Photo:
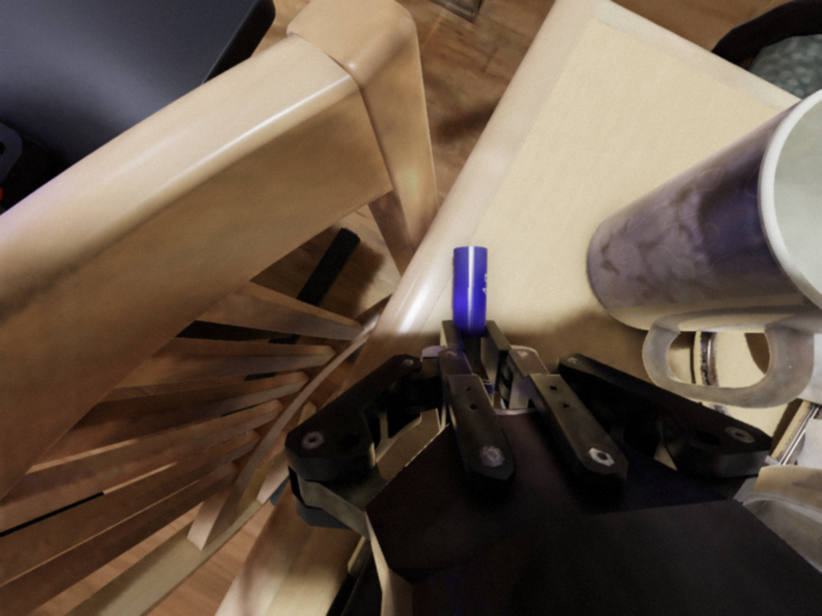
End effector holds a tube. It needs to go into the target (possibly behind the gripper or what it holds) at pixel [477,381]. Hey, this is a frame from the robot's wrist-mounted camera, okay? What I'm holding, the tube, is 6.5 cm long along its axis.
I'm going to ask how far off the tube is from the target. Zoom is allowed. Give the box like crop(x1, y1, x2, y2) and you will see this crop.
crop(400, 280, 550, 430)
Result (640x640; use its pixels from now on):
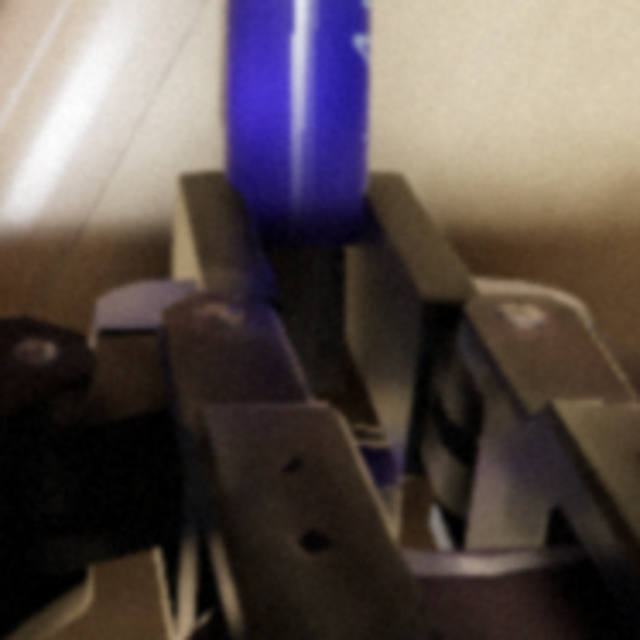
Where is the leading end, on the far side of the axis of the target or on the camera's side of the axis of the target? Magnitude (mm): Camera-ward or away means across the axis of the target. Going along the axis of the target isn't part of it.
Can't tell exactly from this view: probably between 11 mm to the camera's side and 2 mm to the far side. A closer look or another angle would help.
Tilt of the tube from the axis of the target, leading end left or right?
right
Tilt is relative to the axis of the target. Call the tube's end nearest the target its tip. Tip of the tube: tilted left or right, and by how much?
Right by 3.4°
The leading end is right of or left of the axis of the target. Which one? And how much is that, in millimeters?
6 mm left
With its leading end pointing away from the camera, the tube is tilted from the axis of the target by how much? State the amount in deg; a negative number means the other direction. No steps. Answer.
4.3
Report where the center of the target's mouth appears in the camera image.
(332, 431)
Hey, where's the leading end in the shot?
(291, 384)
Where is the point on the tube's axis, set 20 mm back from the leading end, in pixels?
(294, 225)
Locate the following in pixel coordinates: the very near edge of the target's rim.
(332, 440)
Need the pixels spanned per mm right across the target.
8.1
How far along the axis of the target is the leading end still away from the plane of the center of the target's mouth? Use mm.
5 mm
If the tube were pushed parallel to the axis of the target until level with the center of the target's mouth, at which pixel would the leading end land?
(287, 428)
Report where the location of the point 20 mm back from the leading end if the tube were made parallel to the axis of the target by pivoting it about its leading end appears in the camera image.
(304, 225)
